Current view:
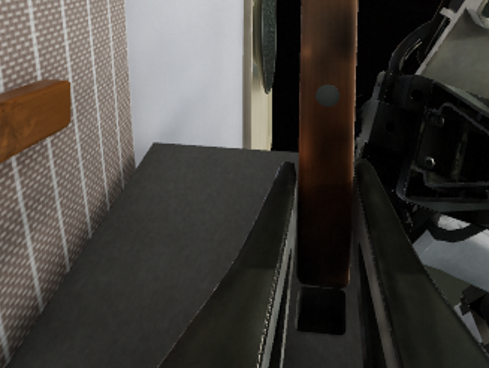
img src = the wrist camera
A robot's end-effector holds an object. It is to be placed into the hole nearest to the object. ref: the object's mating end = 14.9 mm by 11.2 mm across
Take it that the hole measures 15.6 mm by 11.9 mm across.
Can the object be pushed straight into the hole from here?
Not yet. Tilt the object's back end 12° toward the camera, pivoting on its leading end. Turn it 3° counterclockwise, as seen from its back end. Shift the object 0.7 mm toward the camera. Then guide it straight in.

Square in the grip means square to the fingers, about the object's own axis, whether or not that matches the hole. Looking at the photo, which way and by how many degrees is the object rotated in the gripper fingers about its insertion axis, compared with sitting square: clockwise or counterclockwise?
clockwise, 5°

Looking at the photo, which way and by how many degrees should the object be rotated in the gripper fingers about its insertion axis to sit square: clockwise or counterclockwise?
counterclockwise, 5°
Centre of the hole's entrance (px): (321,309)
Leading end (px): (323,272)
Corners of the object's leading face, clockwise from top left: (302,253), (348,258), (347,293), (297,287)
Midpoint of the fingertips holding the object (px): (324,174)
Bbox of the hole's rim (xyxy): [294, 285, 346, 335]
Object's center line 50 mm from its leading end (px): (329,118)
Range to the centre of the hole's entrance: 14.1 cm
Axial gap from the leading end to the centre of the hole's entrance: 18.9 mm
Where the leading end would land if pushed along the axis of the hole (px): (321,306)
